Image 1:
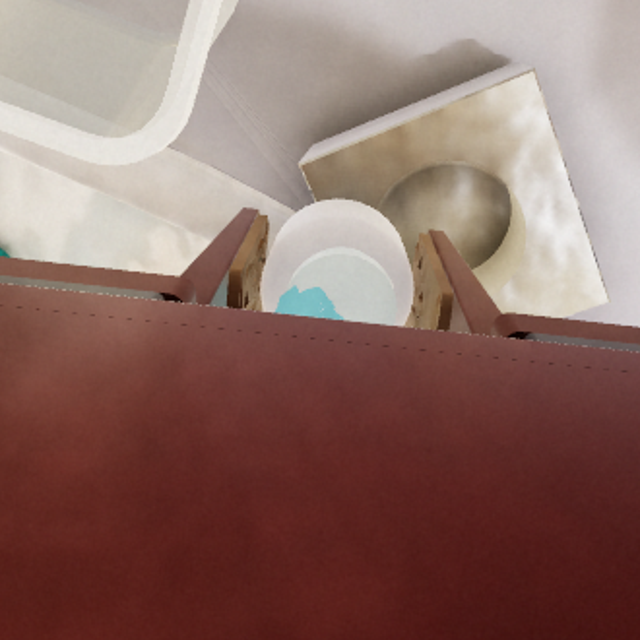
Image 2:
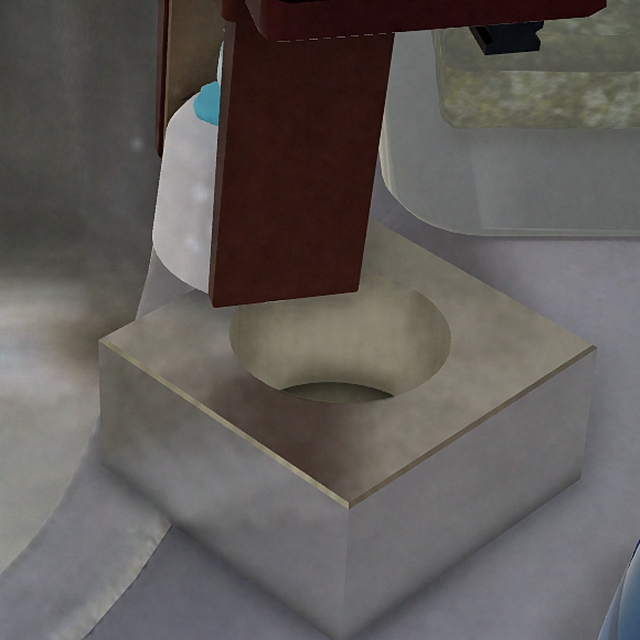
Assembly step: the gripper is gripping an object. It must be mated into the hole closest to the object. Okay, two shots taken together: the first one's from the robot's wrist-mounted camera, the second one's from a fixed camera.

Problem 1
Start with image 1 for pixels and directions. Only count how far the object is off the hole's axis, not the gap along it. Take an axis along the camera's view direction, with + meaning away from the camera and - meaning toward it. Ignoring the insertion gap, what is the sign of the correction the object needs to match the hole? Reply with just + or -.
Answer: -
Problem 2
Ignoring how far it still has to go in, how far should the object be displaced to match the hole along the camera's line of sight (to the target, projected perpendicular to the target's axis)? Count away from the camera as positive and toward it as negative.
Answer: -7 mm
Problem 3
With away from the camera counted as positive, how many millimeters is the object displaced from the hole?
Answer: 7 mm
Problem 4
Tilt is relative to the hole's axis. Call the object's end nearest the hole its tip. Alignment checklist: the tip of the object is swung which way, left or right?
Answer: left
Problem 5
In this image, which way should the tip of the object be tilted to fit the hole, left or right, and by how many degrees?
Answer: Right, 4.4 degrees
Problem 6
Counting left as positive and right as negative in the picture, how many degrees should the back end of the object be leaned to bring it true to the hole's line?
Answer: 4.4°
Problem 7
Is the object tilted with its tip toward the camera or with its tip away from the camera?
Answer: It's tilted 4.8° with its tip away from the camera.
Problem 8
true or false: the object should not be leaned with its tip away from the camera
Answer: true
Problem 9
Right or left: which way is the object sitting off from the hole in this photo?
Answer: left
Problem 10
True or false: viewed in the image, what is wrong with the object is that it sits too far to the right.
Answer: False
